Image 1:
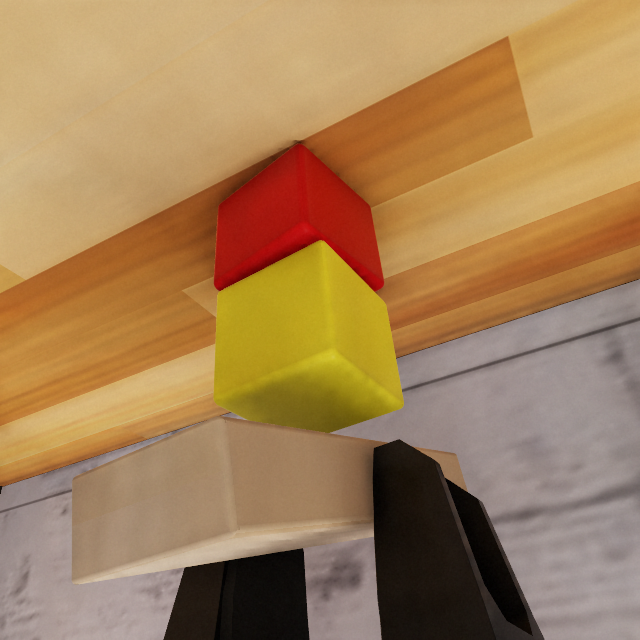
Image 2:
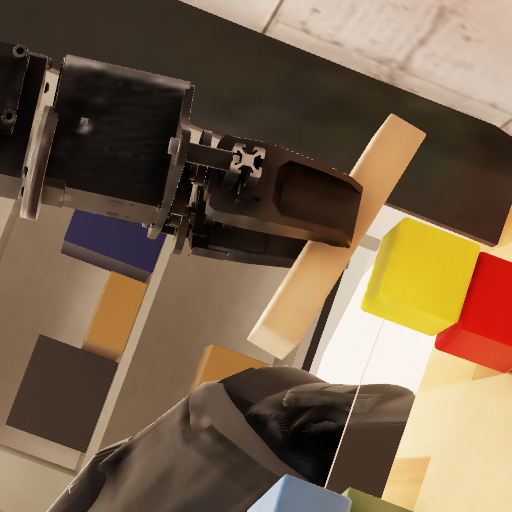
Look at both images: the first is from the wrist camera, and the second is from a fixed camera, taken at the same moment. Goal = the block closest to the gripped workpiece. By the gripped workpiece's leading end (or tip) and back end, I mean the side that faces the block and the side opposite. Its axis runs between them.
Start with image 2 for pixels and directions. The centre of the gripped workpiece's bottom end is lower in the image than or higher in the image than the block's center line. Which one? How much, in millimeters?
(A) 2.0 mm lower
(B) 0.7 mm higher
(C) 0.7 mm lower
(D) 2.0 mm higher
D
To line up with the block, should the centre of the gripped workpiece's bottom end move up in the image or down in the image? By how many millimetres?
down, 2.0 mm
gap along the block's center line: 10.9 mm
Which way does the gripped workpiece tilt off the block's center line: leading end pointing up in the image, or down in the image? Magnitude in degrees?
down, 12 deg
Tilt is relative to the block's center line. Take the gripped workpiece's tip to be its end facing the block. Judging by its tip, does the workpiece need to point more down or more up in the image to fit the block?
up
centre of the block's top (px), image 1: [312, 407]
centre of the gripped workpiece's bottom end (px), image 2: [354, 247]
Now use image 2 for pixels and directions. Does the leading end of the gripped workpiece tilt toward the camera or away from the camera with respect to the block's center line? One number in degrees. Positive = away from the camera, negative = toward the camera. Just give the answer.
-5
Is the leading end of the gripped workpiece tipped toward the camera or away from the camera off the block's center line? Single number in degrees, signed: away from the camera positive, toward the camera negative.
-5
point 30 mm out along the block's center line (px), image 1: [324, 560]
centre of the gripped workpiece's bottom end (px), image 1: [316, 461]
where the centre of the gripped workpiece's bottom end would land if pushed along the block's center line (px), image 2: [383, 258]
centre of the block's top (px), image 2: [380, 263]
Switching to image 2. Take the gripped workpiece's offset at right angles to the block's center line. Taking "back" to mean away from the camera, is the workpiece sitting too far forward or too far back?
too far forward
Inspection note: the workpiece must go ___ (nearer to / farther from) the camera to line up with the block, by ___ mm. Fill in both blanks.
Farther from, 0.6 mm
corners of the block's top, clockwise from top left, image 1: [208, 405], [334, 353], [408, 409], [296, 447]
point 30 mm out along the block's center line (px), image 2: [301, 233]
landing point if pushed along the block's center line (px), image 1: [312, 411]
